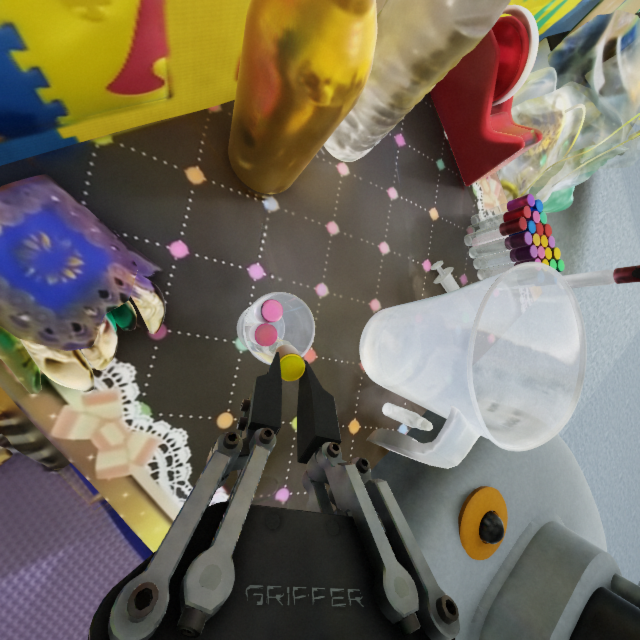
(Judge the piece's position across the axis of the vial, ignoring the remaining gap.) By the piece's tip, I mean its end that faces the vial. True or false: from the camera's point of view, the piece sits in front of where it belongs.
True

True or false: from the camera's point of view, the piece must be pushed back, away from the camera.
True

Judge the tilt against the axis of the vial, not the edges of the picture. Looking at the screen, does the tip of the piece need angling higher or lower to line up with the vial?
Lower

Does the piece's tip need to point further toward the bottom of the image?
Yes

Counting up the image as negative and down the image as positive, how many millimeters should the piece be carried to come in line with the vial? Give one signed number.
-5.1 mm

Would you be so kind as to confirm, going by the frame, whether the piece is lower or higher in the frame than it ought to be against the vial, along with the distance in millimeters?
Lower, 5.1 mm

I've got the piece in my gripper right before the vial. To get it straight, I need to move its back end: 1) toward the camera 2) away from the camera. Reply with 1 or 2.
2
